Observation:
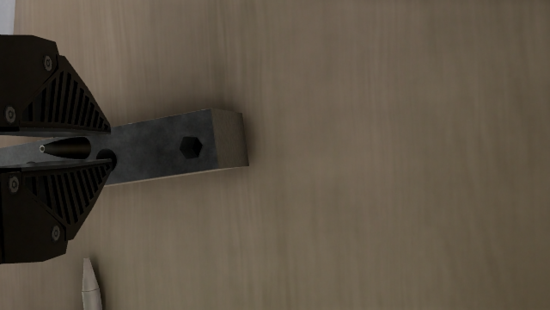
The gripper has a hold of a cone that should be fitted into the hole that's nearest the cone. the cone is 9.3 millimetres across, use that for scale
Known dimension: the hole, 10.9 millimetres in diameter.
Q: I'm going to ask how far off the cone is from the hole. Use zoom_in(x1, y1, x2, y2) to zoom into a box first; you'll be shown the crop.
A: zoom_in(10, 90, 150, 230)
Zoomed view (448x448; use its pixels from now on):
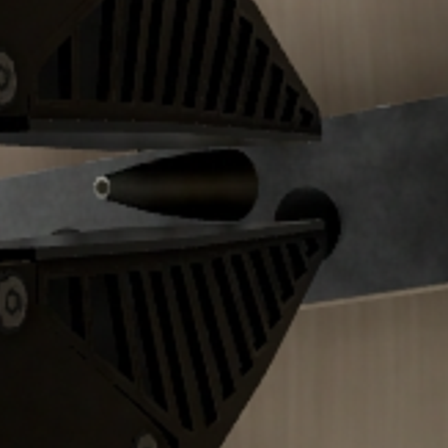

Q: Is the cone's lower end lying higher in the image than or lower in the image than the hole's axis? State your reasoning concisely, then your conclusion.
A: Leading end at (231, 185), hole at (306, 226)
Gap along the axis ≈ 15.4 mm
Pushed straight in, it lands at (307, 185)
Its miss has a component of 40.8 px toward the top of the picture
Scale that way ≈ 7.31 px/mm
Offset = 40.8 / 7.31 = 5.6 mm
Answer: Higher

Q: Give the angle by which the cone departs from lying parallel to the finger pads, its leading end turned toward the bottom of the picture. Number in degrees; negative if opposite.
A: 1

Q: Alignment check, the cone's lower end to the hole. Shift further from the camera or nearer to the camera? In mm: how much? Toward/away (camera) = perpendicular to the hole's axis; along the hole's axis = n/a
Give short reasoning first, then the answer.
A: Leading end at (231, 185), hole at (306, 226)
Gap along the axis ≈ 15.4 mm
Pushed straight in, it lands at (307, 185)
Its miss has a component of 2.0 px nearer to the camera
Scale that way ≈ 6.09 px/mm
Offset = 2.0 / 6.09 = 0.3 mm
Answer: 0.3 mm further

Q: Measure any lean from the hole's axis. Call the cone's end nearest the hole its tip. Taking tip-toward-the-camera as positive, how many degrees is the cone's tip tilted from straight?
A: 5 degrees

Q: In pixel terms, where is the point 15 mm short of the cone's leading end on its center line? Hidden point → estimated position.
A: (137, 187)

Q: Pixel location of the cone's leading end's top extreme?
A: (230, 148)

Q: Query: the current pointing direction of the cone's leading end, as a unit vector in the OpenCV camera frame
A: [0.40, -0.03, 0.92]

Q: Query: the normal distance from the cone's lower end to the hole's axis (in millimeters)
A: 5.6
